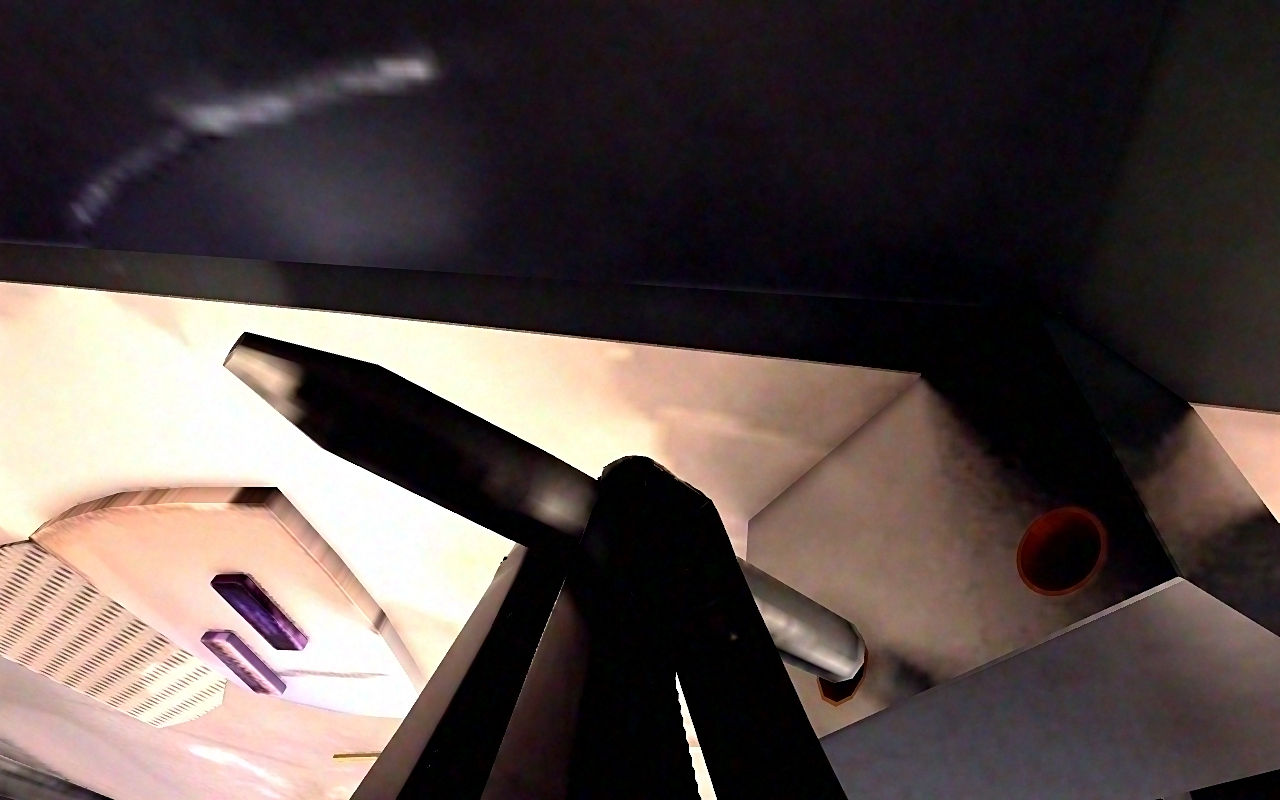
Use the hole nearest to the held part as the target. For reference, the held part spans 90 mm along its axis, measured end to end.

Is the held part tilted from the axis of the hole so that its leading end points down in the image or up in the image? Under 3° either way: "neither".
neither

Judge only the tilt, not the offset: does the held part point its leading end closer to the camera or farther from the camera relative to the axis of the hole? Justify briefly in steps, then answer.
If it were straight, the held part would be seen about 55° from end-on
It's seen about 30° from end-on
Its tail end leans 55 - 30 = 25° closer to the camera, so its leading end points farther from the camera
So: Farther

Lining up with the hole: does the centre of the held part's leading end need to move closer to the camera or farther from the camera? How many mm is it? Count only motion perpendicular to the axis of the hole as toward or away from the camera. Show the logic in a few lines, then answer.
Leading end at (836, 649), hole at (841, 666)
Gap along the axis ≈ 4.1 mm
Pushed straight in, it lands at (857, 660)
Its miss has a component of 12.2 px closer to the camera
Scale that way ≈ 4.16 px/mm
Offset = 12.2 / 4.16 = 2.9 mm
So: Farther, 2.9 mm

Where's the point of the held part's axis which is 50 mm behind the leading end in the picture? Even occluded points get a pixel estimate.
(614, 538)

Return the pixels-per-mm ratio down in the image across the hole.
6.5

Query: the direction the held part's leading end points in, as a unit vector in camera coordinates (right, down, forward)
[0.66, 0.47, 0.59]

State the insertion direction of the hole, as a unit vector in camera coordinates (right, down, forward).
[0.86, 0.48, 0.20]

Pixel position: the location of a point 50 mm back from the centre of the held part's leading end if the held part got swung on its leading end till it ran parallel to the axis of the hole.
(548, 506)

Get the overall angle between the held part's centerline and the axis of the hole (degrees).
25°
